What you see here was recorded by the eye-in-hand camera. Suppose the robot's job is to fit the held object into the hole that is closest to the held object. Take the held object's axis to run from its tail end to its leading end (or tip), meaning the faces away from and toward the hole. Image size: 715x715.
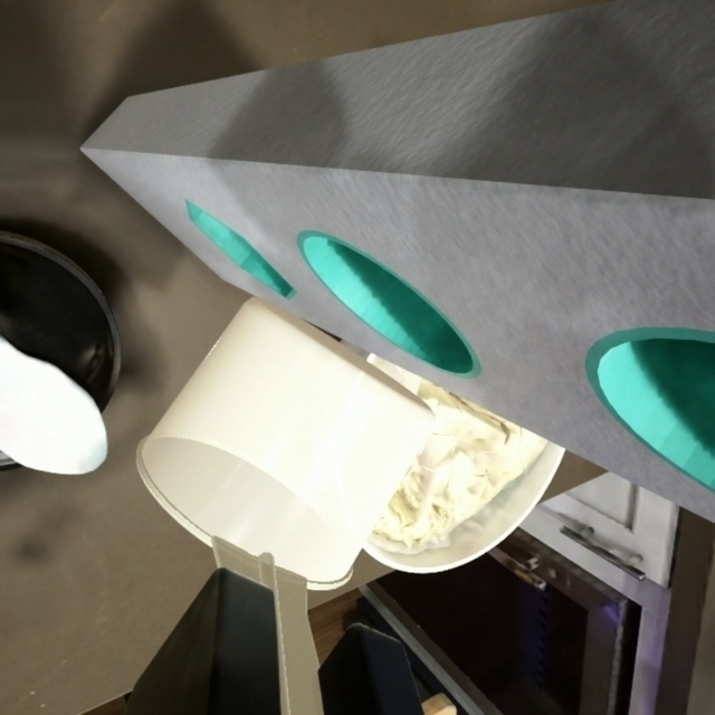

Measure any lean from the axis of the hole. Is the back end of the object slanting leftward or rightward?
It slants rightward.

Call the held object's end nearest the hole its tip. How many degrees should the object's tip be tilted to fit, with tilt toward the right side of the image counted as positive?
5°

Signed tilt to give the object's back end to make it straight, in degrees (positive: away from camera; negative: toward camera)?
-11°

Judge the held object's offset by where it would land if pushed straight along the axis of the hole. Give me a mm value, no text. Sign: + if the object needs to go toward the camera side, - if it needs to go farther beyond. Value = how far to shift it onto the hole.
-12.5
